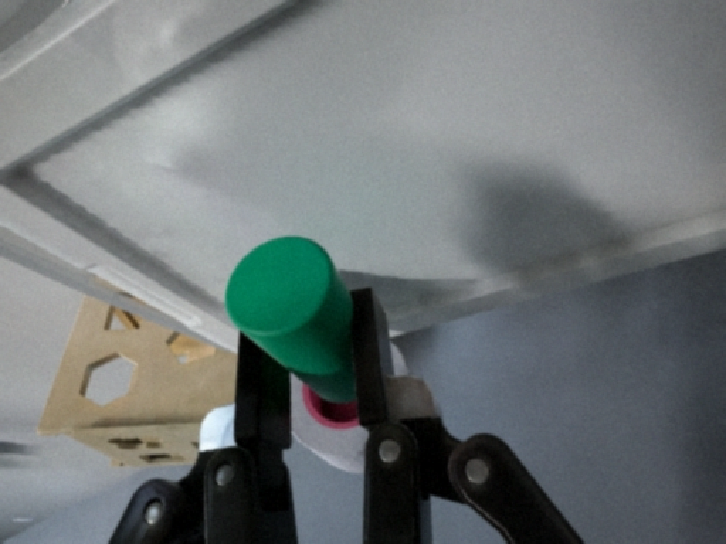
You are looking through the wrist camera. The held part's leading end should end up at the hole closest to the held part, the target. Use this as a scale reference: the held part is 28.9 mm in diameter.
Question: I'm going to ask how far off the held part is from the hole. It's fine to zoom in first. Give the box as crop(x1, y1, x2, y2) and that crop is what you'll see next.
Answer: crop(200, 270, 470, 540)
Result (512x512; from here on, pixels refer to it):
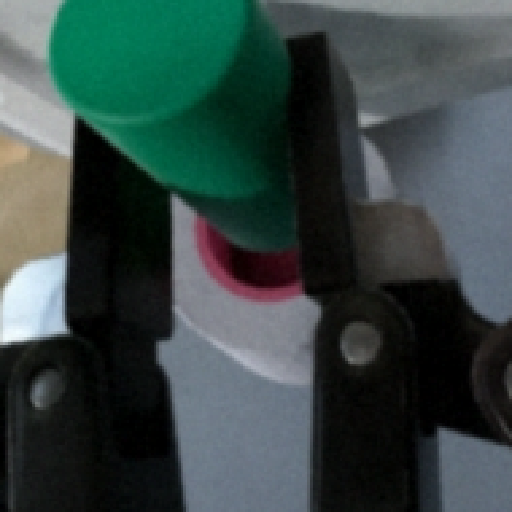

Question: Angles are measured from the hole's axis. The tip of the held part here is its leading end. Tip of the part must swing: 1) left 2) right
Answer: 1

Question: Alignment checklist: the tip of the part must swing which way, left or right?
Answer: left

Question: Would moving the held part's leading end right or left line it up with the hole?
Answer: Left

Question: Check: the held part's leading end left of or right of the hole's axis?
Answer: Right

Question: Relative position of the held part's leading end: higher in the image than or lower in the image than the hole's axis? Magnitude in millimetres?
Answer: 0.5 mm lower

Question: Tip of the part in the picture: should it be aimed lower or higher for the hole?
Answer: lower

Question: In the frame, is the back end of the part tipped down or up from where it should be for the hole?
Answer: down

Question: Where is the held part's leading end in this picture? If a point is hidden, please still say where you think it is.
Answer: (275, 178)

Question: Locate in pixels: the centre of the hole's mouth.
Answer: (273, 217)

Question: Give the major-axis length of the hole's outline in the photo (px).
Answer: 141

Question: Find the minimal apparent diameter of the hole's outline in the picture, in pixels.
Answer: 129

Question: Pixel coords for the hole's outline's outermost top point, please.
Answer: (274, 152)

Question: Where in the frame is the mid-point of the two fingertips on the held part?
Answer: (221, 79)

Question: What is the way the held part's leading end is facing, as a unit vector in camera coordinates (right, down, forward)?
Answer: [0.24, 0.51, 0.82]

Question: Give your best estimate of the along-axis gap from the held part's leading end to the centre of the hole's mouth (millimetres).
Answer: 23.6

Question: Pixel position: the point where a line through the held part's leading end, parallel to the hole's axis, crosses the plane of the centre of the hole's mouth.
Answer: (298, 218)

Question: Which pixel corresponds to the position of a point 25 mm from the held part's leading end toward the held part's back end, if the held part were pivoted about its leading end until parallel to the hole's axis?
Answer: (243, 123)

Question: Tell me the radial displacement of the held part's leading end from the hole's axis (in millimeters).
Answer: 5.8

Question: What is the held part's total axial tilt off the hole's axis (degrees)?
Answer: 4.0
